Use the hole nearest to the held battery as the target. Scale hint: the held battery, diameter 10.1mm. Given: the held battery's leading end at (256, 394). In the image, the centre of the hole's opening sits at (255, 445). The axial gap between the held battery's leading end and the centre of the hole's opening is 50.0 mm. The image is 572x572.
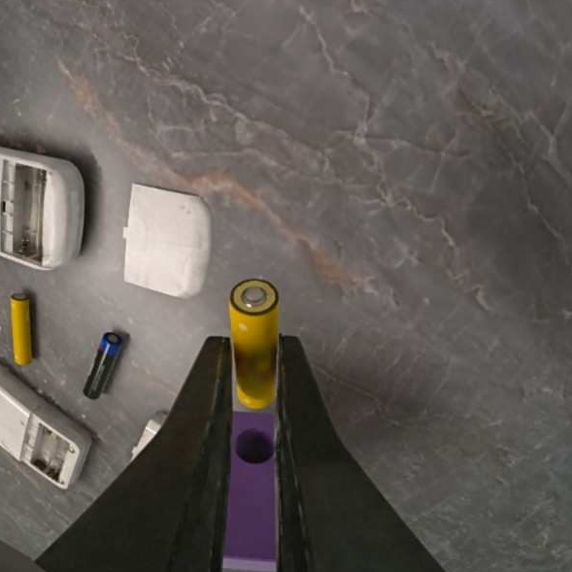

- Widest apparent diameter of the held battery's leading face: 38 px
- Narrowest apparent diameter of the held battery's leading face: 31 px
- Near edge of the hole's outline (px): (254, 463)
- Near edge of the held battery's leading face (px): (256, 410)
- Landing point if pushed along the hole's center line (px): (255, 458)
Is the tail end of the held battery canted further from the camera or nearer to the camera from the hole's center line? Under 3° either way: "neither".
neither
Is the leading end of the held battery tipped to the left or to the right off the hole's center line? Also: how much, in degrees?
1° right
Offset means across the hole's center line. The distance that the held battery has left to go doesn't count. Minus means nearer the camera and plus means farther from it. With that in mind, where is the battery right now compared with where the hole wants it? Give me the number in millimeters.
-5.2 mm
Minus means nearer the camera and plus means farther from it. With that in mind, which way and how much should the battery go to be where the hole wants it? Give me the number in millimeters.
+5.2 mm
